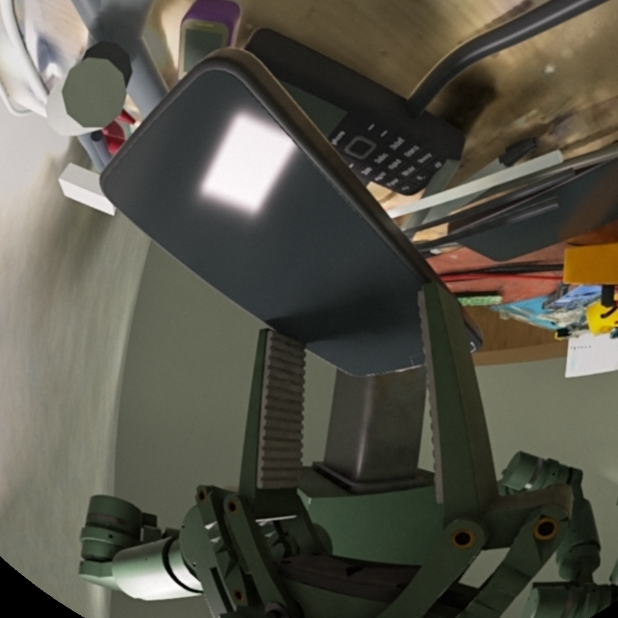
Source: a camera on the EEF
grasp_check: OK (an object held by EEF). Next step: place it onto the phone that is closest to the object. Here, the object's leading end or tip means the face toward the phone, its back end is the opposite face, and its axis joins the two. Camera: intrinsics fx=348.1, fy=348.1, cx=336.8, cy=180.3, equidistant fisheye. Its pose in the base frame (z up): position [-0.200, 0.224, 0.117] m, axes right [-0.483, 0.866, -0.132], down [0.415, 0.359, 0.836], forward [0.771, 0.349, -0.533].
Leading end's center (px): (321, 273)
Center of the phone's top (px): (337, 137)
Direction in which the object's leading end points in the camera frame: [0.11, -0.62, 0.78]
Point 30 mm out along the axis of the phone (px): (328, 193)
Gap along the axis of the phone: 63.6 mm
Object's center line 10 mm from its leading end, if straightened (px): (317, 298)
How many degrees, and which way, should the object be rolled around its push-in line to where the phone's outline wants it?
22° counterclockwise.
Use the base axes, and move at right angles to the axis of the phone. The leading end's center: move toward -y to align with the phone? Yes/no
Yes
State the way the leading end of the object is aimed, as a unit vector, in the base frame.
[0.29, 0.14, -0.95]
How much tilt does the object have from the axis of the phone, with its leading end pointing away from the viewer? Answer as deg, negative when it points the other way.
19
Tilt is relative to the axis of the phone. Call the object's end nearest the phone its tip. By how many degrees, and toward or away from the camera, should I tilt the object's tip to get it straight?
19 degrees, toward the camera.
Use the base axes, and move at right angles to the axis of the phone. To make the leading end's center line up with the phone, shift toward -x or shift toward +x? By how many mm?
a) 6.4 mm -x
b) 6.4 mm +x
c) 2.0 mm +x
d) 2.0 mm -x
d
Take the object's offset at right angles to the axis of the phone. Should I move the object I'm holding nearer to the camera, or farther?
I should move it nearer.
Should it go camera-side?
Yes.
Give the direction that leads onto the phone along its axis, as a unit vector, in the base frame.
[0.00, 0.00, -1.00]
